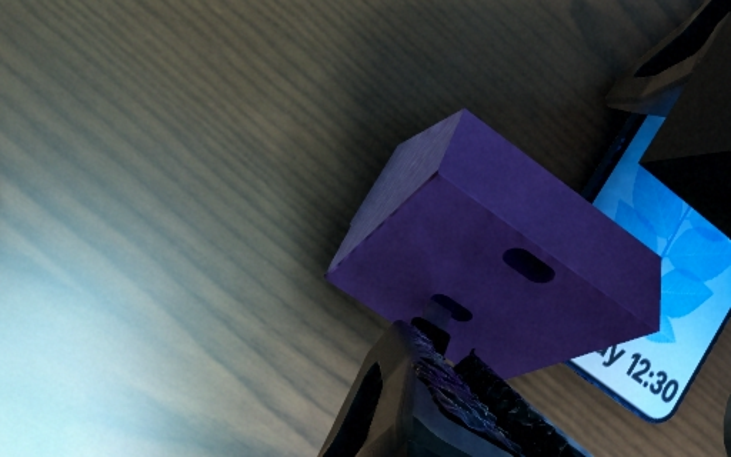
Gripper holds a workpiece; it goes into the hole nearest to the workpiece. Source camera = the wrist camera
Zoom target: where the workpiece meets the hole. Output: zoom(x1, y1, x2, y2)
zoom(360, 240, 510, 390)
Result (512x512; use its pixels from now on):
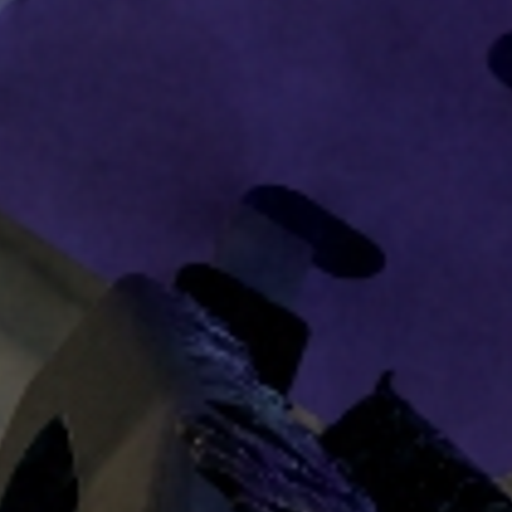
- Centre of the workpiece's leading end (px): (273, 227)
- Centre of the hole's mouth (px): (312, 233)
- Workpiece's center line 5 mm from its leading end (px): (252, 281)
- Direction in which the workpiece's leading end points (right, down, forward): [0.40, -0.79, 0.46]
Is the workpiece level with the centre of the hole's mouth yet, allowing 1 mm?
Yes
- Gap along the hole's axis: 0.6 mm
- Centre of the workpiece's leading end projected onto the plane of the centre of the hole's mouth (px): (275, 221)
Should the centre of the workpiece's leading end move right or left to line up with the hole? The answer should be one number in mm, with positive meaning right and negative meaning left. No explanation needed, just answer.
3.1
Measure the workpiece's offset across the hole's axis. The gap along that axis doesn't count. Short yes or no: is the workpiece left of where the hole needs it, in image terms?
Yes
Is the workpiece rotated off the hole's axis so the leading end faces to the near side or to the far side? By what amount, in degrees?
Near side, 9.8°
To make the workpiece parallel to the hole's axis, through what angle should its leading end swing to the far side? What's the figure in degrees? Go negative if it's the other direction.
9.8
